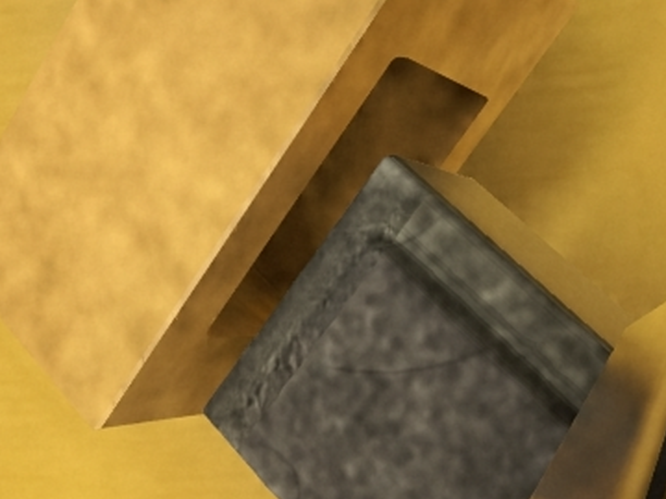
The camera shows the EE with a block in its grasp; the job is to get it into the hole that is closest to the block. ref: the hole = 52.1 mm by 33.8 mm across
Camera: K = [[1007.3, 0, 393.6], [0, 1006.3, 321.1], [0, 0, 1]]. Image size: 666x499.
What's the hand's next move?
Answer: Shift the block 10 mm up in the image. Then push it straight in.

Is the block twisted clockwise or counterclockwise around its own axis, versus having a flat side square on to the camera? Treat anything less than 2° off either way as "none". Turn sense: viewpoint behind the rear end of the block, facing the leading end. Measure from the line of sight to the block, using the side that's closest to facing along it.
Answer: counterclockwise
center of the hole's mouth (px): (352, 213)
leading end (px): (338, 289)
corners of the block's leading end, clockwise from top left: (382, 148), (471, 176), (304, 397), (193, 412)
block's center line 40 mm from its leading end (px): (519, 467)
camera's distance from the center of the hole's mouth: 16.3 cm
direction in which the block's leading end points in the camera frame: [-0.67, -0.66, 0.34]
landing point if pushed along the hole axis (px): (308, 260)
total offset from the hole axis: 10 mm
